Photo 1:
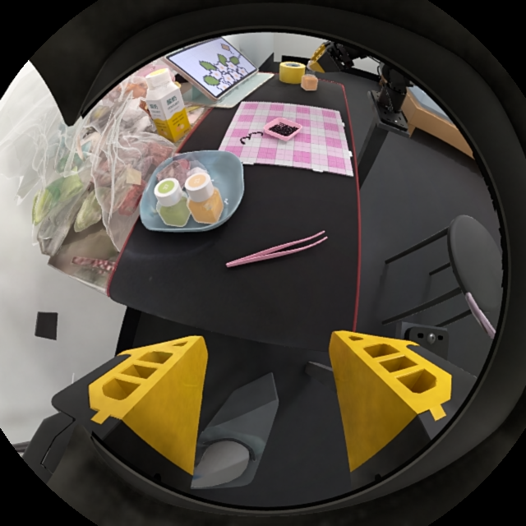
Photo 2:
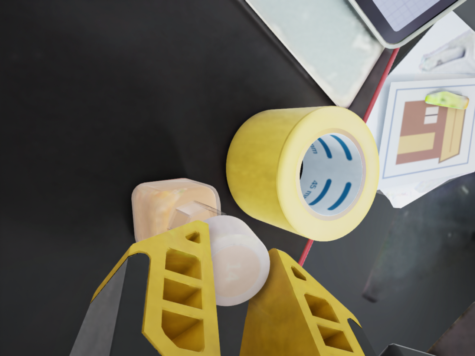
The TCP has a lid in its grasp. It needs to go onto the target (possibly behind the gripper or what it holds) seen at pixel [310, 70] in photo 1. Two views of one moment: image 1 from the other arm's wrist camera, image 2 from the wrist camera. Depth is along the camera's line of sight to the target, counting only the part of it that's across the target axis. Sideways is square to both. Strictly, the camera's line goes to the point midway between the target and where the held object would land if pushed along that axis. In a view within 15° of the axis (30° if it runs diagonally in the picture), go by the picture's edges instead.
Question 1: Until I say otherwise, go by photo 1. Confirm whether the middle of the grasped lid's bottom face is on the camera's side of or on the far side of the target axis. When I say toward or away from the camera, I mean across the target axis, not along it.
Far side

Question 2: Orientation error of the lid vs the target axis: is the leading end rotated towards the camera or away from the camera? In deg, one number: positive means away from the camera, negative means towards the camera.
8

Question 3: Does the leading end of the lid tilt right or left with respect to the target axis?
Left

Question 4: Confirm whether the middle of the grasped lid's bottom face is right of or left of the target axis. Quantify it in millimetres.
3 mm right

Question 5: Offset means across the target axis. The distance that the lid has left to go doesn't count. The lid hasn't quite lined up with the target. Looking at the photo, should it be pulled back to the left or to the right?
It should be pulled back to the left.
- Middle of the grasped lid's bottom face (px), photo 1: x=312, y=68
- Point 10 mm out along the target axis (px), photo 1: x=311, y=67
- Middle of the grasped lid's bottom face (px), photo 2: x=219, y=248
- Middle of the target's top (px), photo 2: x=206, y=234
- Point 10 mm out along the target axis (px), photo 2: x=218, y=240
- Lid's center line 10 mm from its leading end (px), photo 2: x=226, y=260
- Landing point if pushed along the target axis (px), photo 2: x=212, y=244
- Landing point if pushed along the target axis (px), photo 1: x=311, y=70

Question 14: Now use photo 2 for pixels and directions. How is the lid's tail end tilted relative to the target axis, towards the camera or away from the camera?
Towards

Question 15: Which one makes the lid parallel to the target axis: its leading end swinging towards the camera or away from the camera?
Towards
